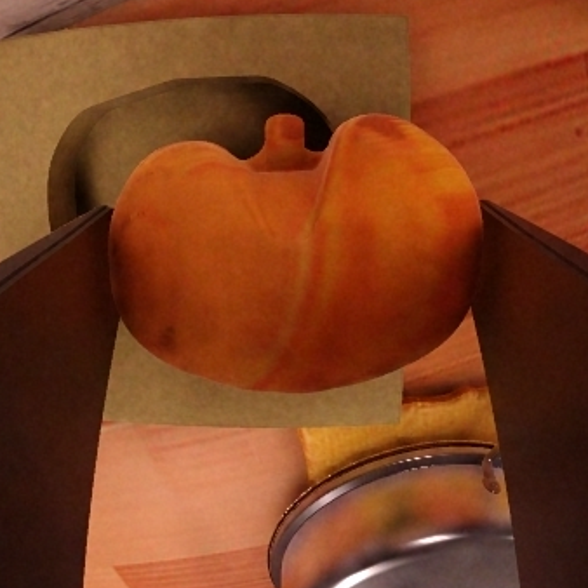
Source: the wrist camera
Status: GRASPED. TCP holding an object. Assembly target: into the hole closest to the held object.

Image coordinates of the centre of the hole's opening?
[189, 199]

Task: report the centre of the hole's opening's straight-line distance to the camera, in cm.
10.7 cm

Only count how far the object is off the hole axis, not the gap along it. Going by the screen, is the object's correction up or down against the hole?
The correction is up on the screen.

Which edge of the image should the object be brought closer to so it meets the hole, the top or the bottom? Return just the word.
top

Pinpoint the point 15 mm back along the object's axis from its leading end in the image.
[295, 274]

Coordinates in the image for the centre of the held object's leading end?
[295, 248]

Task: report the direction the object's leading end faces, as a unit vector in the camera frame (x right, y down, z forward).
[-0.03, -0.19, 0.98]

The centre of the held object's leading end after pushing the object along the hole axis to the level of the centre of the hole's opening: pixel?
[295, 234]

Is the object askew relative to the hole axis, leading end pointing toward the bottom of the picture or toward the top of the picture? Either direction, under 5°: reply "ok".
ok

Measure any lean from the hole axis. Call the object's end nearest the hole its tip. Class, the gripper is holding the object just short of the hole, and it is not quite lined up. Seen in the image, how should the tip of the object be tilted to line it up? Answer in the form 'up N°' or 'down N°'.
down 2.4°

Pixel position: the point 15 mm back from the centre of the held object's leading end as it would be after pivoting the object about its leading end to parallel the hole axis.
[294, 270]
